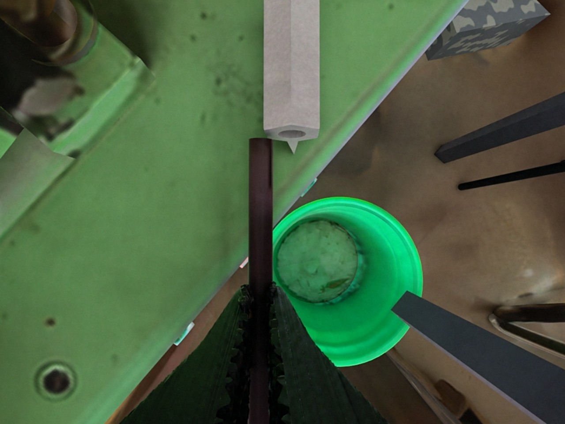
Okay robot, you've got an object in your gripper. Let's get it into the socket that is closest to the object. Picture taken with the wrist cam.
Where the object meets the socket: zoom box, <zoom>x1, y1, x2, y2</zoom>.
<zoom>180, 100, 330, 250</zoom>
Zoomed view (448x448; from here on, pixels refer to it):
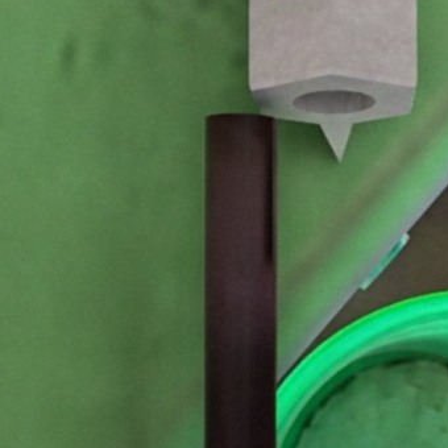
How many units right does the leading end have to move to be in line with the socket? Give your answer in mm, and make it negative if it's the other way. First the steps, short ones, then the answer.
Leading end at (240, 119), socket at (334, 102)
Gap along the axis ≈ 1.9 mm
Pushed straight in, it lands at (240, 101)
Its miss has a component of 93.5 px left
Scale that way ≈ 9.79 px/mm
Offset = 93.5 / 9.79 = 9.6 mm
Final answer: 9.6
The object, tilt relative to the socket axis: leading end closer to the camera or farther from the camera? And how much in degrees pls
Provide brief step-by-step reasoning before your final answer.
If it were straight, the object would be seen about 75° from end-on
It's seen about 80° from end-on
Its back end leans 80 - 75 = 5° farther from the camera, so its leading end points closer to the camera
Final answer: 5 degrees closer
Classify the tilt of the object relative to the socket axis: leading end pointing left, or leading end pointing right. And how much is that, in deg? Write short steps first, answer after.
Leading end at (240, 119)
30 mm back along its center line: (240, 412)
If it were straight, that would be at (240, 415)
The difference has a component of 1.3 px left
At about 9.79 px/mm, that's 1.3 / 9.79 = 0.1 mm
Its back end leans asin(0.1 / 30) = 0° that way
Final answer: 0 degrees
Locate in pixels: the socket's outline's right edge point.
(376, 102)
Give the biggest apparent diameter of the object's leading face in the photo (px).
75
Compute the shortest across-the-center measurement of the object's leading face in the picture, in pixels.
14
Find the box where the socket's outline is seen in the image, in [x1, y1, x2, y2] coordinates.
[292, 90, 376, 113]
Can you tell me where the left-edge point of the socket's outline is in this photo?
(291, 102)
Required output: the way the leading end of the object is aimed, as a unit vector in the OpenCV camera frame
[0.01, -1.00, -0.06]
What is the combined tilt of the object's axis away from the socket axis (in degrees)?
5
